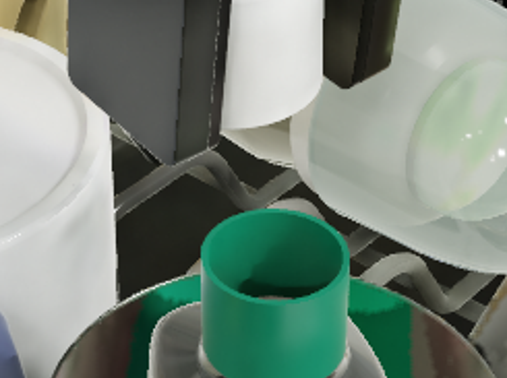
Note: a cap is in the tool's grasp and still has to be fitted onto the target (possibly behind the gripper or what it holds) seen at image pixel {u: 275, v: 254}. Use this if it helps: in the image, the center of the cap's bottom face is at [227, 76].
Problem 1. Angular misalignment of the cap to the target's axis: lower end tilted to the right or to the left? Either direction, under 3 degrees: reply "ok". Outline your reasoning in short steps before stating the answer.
Lower end at [227, 76]
10 mm back along its center line: [226, 7]
If it were straight, that would be at [227, 7]
The difference has a component of 1.3 px to the left
At about 8.3 px/mm, that's 1.3 / 8.3 = 0.2 mm
Its top leans asin(0.2 / 10) = 1° that way, so its lower end points to the right
=> ok

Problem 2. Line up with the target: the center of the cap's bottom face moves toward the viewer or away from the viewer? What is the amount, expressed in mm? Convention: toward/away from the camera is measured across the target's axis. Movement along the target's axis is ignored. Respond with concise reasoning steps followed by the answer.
Lower end at [227, 76], target at [275, 254]
Gap along the axis ≈ 31.6 mm
Pushed straight on, it lands at [227, 271]
Its miss has a component of 18.2 px toward the viewer
Scale that way ≈ 4.8 px/mm
Offset = 18.2 / 4.8 = 3.8 mm
=> 3.8 mm away

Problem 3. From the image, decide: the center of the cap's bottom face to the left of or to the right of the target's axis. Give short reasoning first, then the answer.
Lower end at [227, 76], target at [275, 254]
Gap along the axis ≈ 31.6 mm
Pushed straight on, it lands at [227, 271]
Its miss has a component of 47.6 px to the left
Scale that way ≈ 7.44 px/mm
Offset = 47.6 / 7.44 = 6.4 mm
=> left

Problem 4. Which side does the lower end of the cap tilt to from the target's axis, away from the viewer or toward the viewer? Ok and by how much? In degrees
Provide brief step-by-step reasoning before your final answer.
If it were straight, the cap would be seen about 56° from end-on
It's seen about 57° from end-on
Its top leans 57 - 56 = 1° away from the viewer, so its lower end points toward the viewer
=> 1 degree toward

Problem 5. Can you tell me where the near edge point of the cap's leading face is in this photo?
[225, 130]

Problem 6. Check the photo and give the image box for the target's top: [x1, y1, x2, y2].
[201, 208, 350, 303]

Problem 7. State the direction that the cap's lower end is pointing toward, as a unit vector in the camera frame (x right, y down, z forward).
[0.06, 0.84, 0.53]

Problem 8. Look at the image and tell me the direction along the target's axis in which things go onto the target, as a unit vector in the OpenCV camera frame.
[0.05, 0.84, 0.54]
